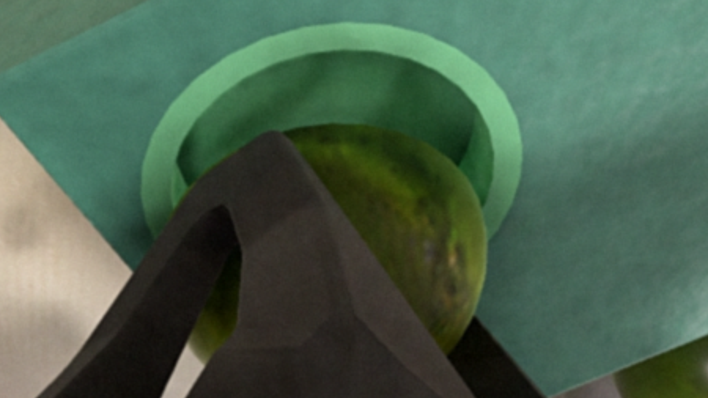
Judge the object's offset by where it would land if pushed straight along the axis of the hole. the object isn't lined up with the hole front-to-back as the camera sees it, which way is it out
back, away from the camera
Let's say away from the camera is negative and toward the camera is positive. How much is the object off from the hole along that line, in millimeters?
-5.9 mm
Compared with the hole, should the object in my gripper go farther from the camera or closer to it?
It should go closer to the camera.
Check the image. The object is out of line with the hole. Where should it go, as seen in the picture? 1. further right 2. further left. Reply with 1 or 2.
1
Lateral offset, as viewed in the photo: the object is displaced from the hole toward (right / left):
Left
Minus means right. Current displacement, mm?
3.0 mm
